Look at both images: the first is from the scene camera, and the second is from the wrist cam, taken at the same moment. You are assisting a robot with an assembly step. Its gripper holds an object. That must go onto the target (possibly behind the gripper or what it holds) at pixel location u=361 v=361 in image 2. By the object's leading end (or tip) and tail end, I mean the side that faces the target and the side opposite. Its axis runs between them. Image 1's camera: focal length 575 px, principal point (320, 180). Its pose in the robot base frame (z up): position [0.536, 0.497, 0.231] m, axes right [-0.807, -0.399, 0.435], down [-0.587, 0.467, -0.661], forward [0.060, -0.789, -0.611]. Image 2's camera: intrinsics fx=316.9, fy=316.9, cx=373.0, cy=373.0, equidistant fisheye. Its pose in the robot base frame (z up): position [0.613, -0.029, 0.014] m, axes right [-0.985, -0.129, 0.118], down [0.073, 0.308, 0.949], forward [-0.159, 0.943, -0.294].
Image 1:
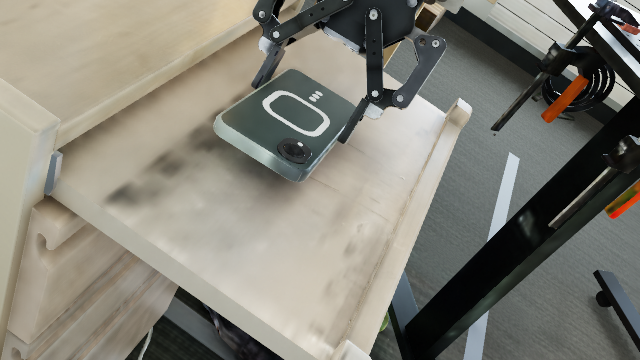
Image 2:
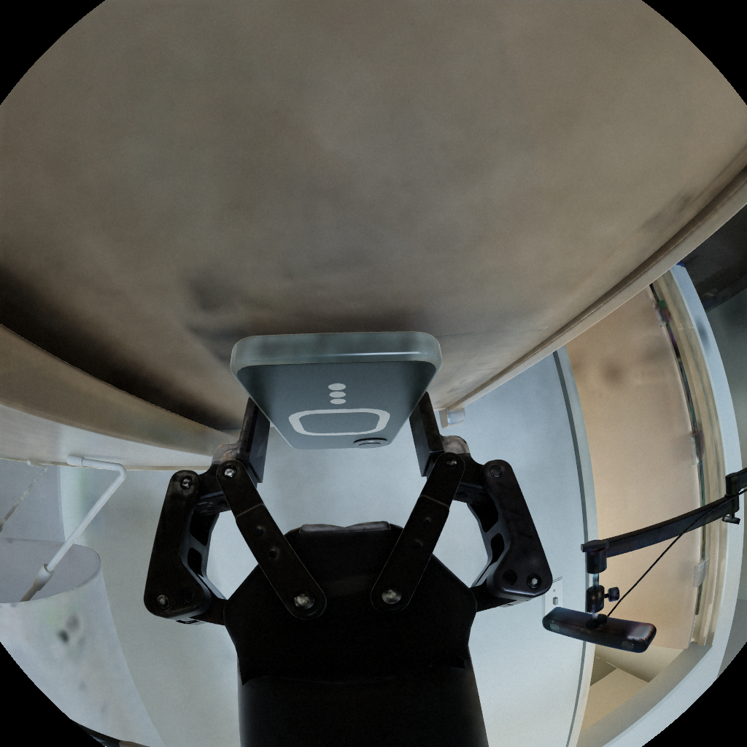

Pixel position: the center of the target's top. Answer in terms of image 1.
(307, 135)

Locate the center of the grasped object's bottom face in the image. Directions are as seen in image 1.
(292, 123)

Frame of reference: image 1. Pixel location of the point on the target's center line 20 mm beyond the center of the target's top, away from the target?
(318, 117)

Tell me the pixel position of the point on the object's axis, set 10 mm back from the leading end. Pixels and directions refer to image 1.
(297, 113)

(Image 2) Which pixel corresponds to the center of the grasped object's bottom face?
(339, 403)

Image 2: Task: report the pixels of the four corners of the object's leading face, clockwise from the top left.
(225, 334), (445, 329), (389, 432), (292, 436)

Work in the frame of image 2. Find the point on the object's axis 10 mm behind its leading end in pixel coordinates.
(339, 422)

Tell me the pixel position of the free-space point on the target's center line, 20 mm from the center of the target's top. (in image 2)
(366, 402)

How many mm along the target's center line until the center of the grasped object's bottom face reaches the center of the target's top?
15.1 mm

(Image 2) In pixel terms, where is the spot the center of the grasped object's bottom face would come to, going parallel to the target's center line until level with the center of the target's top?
(336, 376)

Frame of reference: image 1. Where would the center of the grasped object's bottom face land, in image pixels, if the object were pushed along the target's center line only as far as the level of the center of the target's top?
(284, 137)

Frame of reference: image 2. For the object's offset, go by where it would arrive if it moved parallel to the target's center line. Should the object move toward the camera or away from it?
toward

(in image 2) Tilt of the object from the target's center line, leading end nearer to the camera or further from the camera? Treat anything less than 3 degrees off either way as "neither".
Further

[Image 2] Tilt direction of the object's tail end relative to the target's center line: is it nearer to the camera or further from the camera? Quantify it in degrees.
Nearer, 6.6 degrees

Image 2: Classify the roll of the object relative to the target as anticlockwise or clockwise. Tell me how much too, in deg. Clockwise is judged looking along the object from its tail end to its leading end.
Clockwise, 0.2 degrees

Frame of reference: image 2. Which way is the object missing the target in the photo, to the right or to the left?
It's missing it to the left.

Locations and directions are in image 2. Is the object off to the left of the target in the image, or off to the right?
It's off to the left.
